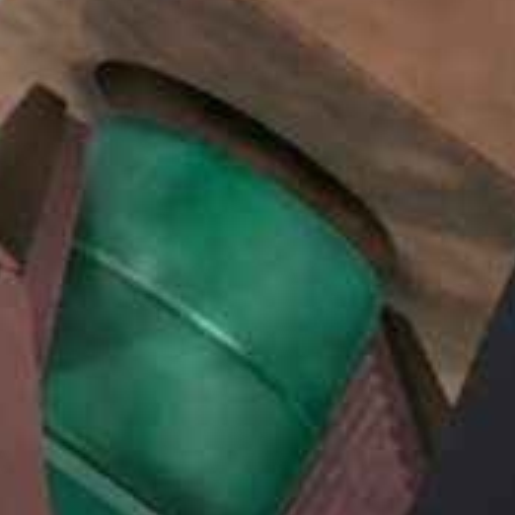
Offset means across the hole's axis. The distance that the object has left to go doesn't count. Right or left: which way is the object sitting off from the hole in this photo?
right
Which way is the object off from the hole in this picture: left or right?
right
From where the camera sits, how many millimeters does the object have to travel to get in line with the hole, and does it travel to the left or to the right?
2 mm, to the left
